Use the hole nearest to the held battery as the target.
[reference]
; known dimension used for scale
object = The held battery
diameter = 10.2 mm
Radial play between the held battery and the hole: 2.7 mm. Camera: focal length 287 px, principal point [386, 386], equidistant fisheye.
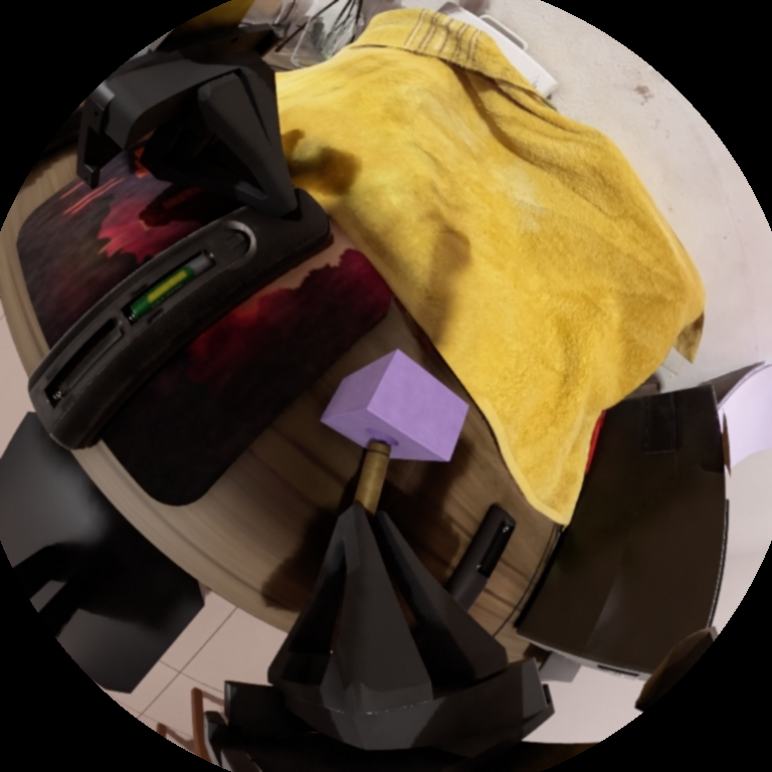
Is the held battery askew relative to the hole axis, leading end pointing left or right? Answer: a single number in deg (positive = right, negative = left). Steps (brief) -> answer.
Leading end at [381, 442]
20 mm back along its center line: [369, 485]
If it were straight, that would be at [362, 483]
The difference has a component of 8.3 px right
At about 2.33 px/mm, that's 8.3 / 2.33 = 3.6 mm
Its back end leans asin(3.6 / 20) = 10° that way, so its leading end points left
Answer: -10
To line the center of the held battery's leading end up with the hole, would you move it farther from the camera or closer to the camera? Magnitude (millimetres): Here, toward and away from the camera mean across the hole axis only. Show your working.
Leading end at [381, 442], hole at [382, 437]
Gap along the axis ≈ 1.3 mm
Pushed straight in, it lands at [382, 440]
Its miss has a component of 2.7 px farther from the camera
Scale that way ≈ 0.55 px/mm
Offset = 2.7 / 0.55 = 4.9 mm
Answer: 4.9 mm closer
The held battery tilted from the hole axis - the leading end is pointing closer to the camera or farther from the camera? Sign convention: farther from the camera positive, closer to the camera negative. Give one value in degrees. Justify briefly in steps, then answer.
If it were straight, the held battery would be seen about 77° from end-on
It's seen about 77° from end-on
Its back end leans 77 - 77 = 0°
Answer: 0
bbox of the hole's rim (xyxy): [365, 428, 398, 445]
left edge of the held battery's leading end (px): [370, 439]
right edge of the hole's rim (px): [398, 444]
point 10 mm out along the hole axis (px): [372, 457]
